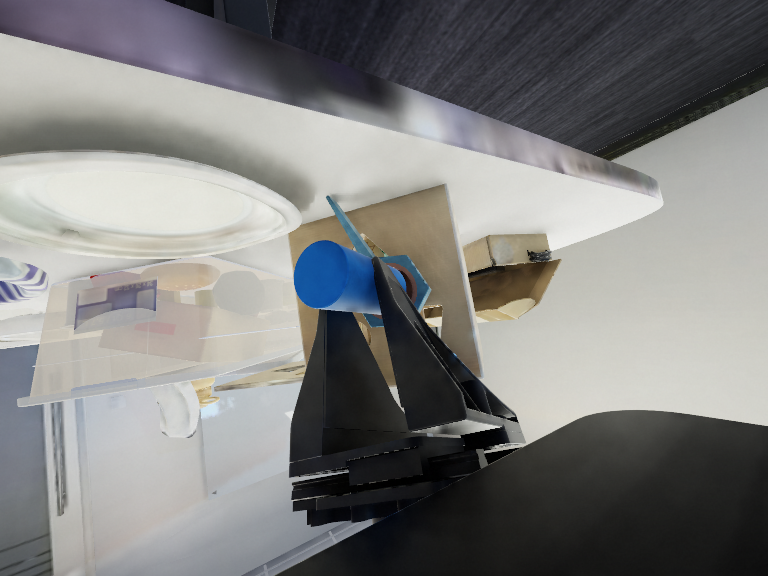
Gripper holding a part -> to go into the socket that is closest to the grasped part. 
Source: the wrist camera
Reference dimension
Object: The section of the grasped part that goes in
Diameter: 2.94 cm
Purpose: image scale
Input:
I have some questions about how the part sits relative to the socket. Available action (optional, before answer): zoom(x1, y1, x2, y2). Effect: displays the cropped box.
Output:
zoom(290, 180, 450, 340)
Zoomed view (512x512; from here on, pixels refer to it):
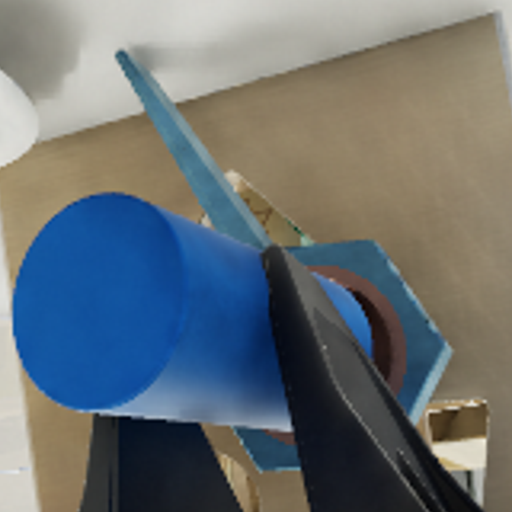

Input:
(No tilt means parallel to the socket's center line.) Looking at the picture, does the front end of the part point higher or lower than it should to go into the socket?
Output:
lower

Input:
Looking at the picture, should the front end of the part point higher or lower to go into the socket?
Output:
higher

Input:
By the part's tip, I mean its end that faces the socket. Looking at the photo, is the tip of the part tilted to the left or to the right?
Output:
To the right.

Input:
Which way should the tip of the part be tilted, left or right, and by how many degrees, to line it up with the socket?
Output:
Left, 13 degrees
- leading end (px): [300, 352]
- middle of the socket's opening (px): [314, 355]
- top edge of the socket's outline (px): [314, 278]
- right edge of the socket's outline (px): [392, 354]
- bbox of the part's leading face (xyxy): [233, 275, 373, 431]
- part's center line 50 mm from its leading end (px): [139, 311]
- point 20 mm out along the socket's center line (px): [289, 350]
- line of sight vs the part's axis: 28 degrees

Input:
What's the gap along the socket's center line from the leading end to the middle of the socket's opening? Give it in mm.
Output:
Unclear from nearly end-on: roughly 4 to 24 mm. A side view would help.
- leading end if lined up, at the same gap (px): [300, 352]
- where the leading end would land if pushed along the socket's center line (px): [314, 355]
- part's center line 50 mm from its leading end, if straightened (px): [212, 333]
